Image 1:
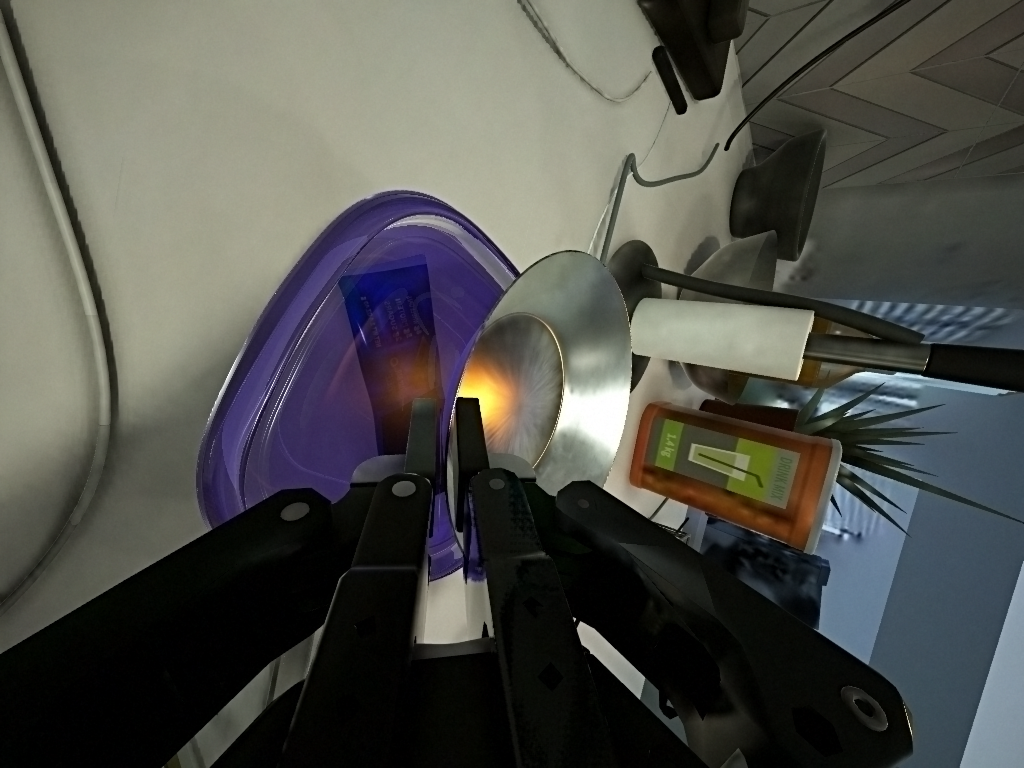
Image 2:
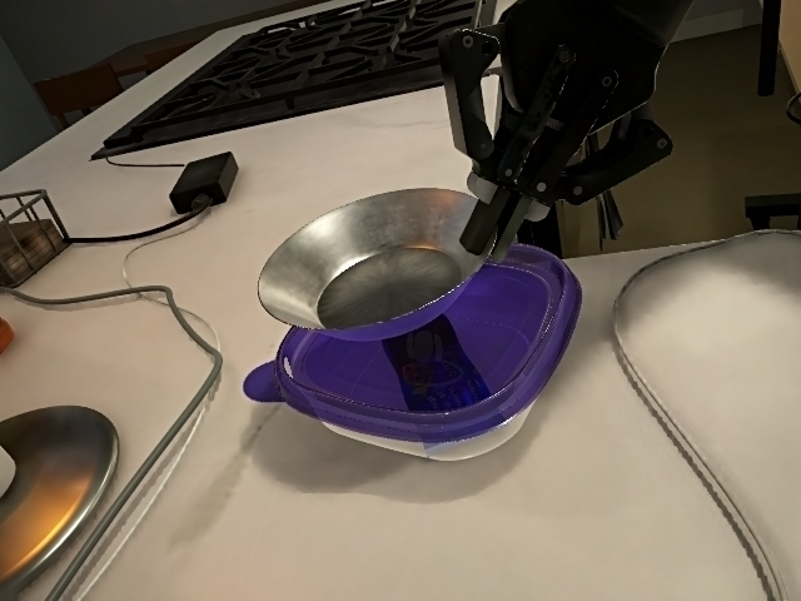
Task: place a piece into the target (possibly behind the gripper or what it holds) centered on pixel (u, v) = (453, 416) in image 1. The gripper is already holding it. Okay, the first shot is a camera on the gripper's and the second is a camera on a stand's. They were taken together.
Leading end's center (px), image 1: (513, 404)
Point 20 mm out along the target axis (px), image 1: (483, 428)
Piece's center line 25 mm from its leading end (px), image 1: (559, 417)
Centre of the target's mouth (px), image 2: (423, 309)
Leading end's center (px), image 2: (388, 291)
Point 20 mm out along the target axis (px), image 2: (415, 281)
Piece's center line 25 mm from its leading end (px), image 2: (376, 254)
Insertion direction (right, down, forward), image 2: [0.25, 0.80, 0.55]
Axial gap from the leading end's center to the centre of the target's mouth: 23.9 mm
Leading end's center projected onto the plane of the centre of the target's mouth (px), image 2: (399, 323)
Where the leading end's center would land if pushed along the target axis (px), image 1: (477, 393)

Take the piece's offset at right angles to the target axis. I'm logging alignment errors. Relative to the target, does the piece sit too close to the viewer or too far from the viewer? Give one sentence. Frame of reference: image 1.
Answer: It sits too far from the viewer.

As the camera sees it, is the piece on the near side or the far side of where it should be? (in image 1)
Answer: the far side

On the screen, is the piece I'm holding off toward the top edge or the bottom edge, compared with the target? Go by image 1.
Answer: top

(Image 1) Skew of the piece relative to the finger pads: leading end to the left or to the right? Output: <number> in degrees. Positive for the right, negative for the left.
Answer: -40

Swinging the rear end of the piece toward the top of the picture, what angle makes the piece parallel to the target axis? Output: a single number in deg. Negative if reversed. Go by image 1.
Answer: -1

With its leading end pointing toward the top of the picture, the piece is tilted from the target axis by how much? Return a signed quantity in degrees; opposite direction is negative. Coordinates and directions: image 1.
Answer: -1
